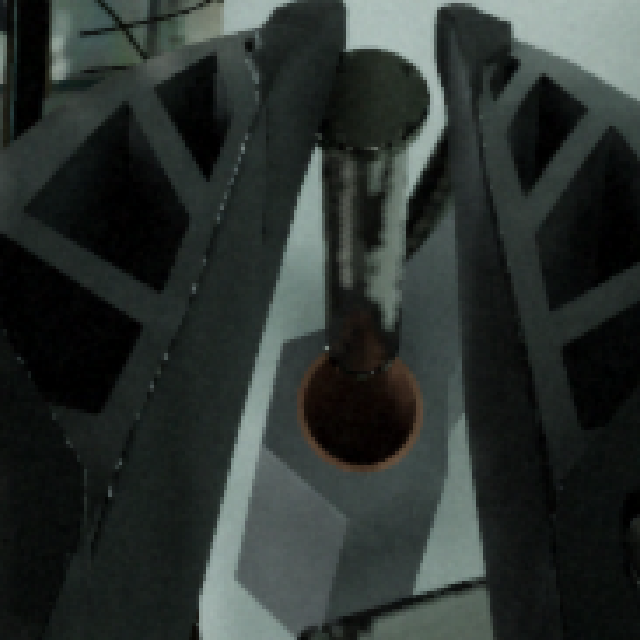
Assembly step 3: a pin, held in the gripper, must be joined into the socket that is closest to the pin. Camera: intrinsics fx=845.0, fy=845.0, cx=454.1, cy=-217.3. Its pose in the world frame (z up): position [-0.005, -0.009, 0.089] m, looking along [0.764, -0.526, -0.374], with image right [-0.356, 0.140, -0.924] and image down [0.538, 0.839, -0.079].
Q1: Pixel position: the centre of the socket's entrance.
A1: [360, 403]

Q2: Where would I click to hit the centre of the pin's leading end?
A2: [363, 342]

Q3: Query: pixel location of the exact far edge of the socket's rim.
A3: [372, 351]

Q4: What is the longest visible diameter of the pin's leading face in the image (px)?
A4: 80 px

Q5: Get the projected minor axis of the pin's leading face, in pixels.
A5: 72 px

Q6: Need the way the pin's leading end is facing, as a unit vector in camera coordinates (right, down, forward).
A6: [-0.06, 0.87, 0.49]

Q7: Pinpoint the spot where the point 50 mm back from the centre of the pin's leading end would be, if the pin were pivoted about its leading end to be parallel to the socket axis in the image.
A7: [422, 88]

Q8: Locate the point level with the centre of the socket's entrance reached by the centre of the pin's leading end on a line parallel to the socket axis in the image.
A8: [358, 360]

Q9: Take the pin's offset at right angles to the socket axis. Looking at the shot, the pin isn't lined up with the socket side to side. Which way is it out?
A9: Left

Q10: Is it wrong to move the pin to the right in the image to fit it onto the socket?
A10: No

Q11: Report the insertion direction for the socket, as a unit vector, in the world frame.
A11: [0.81, 0.59, 0.00]

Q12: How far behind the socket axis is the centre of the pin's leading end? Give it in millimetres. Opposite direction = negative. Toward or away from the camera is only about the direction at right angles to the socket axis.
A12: +6.6

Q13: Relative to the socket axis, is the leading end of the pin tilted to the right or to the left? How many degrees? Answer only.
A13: right, 7°

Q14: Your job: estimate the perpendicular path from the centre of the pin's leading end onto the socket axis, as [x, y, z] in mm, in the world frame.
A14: [-4.0, 5.4, 1.3]

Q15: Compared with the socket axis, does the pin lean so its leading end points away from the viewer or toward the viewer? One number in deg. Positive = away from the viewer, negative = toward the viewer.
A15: +12

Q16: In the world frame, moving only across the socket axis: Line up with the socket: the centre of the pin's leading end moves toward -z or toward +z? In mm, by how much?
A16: +z, 1.3 mm
